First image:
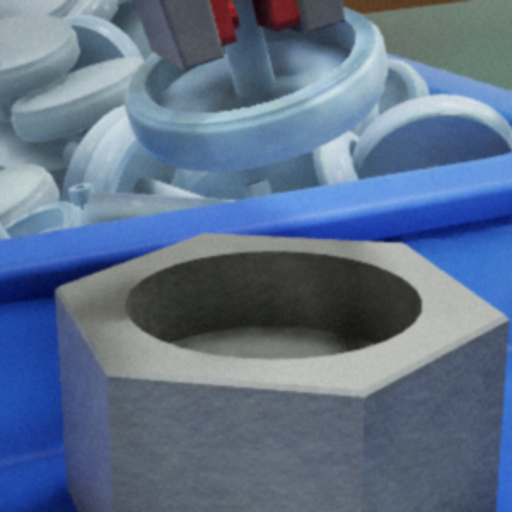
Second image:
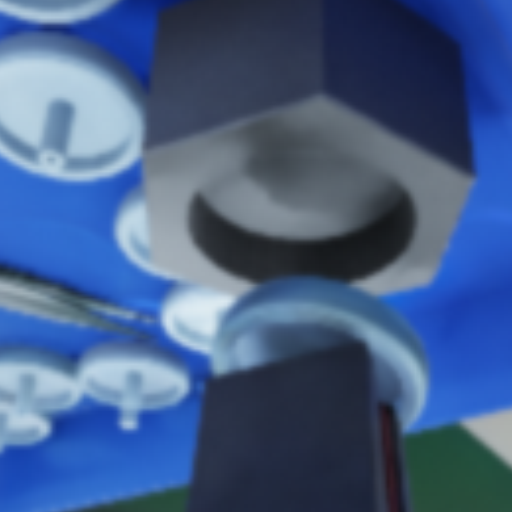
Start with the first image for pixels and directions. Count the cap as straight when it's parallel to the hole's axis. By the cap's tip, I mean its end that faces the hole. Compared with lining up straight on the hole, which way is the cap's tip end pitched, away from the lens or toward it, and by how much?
Away from the lens, 13°

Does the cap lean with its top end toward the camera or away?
toward

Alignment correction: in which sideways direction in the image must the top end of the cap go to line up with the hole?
Right

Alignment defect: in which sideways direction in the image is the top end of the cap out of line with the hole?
Left

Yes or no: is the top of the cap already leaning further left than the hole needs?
yes

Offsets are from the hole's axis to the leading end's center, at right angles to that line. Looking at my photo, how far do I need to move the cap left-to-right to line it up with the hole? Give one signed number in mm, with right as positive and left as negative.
+1.3 mm

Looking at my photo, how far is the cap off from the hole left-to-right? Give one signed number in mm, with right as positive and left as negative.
-1.3 mm

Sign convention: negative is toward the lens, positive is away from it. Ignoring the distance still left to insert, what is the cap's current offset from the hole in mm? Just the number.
3.5

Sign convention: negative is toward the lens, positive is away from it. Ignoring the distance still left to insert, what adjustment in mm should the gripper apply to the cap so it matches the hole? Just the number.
-3.5
